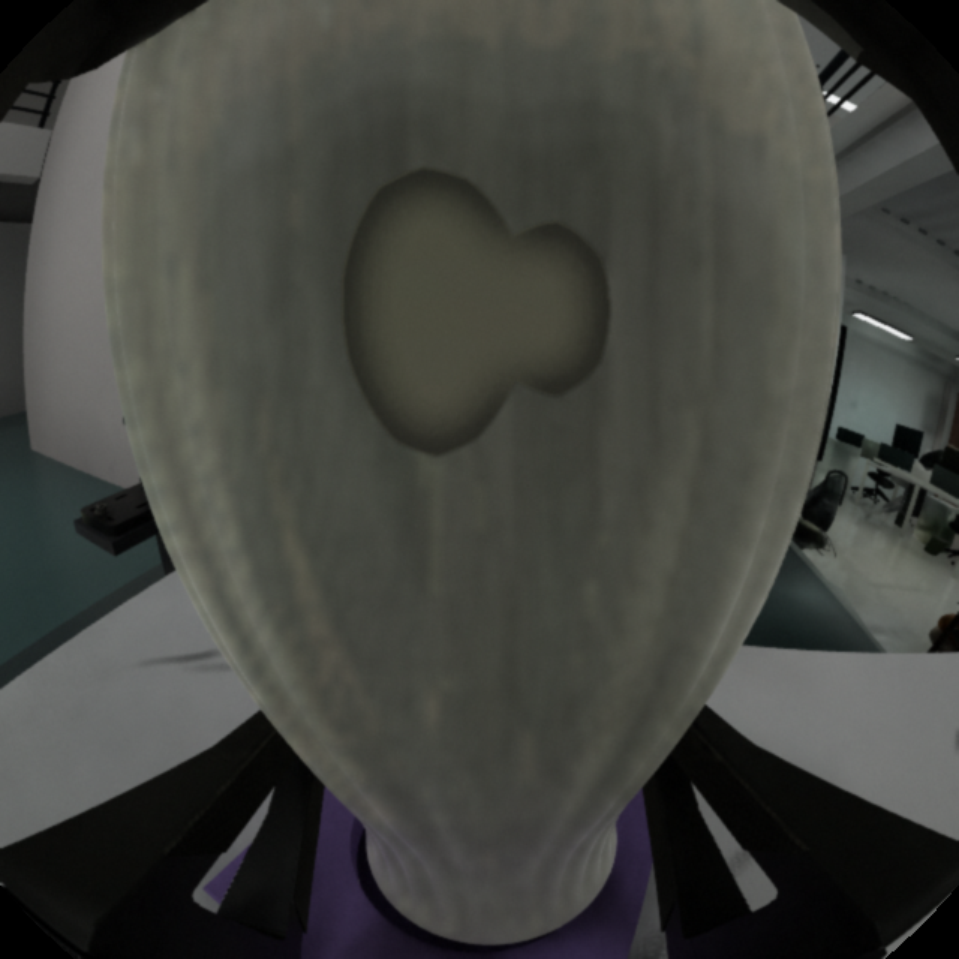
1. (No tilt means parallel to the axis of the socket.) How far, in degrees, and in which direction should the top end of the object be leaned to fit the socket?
7° to the right
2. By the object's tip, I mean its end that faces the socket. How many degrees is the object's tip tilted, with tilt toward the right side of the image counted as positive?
7°
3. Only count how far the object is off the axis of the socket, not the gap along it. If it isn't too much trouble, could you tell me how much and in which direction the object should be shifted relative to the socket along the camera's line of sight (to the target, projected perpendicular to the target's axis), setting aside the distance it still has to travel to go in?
1.3 mm toward the camera
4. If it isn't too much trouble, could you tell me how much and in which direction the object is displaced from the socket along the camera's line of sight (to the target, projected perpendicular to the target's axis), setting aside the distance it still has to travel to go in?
1.3 mm away from the camera
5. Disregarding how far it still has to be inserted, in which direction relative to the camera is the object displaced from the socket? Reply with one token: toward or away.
away
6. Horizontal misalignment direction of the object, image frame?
right
